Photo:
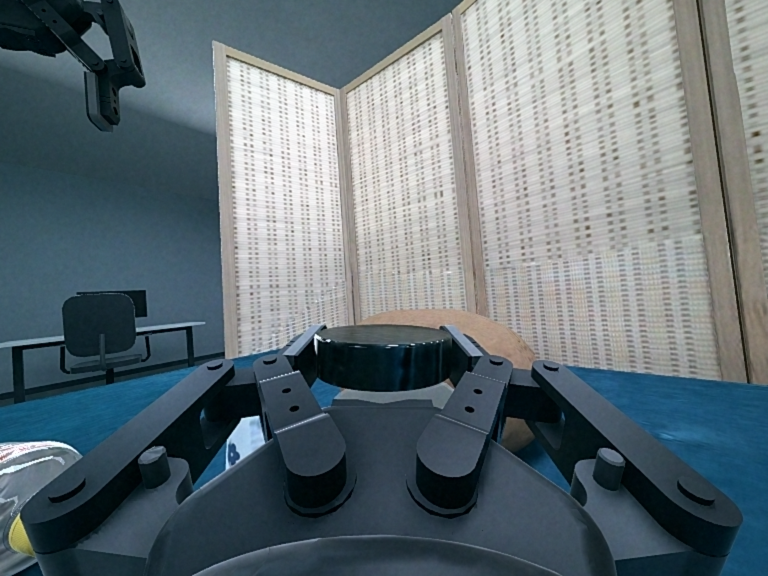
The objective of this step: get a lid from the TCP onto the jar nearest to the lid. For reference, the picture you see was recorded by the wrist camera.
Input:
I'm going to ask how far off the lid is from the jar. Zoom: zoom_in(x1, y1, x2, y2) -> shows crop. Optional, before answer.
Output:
zoom_in(280, 250, 550, 520)
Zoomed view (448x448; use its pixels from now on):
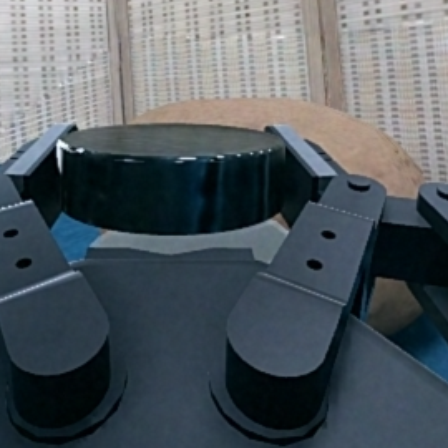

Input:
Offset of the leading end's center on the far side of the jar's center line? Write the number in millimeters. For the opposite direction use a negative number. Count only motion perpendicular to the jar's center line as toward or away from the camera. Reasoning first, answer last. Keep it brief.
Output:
Leading end at [170, 195], jar at [187, 238]
Gap along the axis ≈ 11.8 mm
Pushed straight on, it lands at [174, 236]
Its miss has a component of 3.7 px farther from the camera
Scale that way ≈ 1.22 px/mm
Offset = 3.7 / 1.22 = 3.0 mm
=> 3.0

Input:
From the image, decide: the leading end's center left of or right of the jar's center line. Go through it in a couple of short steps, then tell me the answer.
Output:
Leading end at [170, 195], jar at [187, 238]
Gap along the axis ≈ 11.8 mm
Pushed straight on, it lands at [174, 236]
Its miss has a component of 13.2 px left
Scale that way ≈ 3.47 px/mm
Offset = 13.2 / 3.47 = 3.8 mm
=> Left

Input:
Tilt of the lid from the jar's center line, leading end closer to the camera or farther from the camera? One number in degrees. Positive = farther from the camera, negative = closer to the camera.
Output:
1

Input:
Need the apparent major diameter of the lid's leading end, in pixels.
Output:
227 px

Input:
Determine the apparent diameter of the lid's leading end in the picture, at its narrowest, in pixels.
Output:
65 px

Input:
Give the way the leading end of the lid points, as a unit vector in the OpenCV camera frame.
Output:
[-0.01, 1.00, -0.01]

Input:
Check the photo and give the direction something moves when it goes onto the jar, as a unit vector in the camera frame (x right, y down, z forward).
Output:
[0.09, 1.00, -0.03]

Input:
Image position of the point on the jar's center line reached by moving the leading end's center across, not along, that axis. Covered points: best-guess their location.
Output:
[184, 196]

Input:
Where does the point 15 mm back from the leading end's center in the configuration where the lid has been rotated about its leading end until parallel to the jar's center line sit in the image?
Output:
[166, 144]
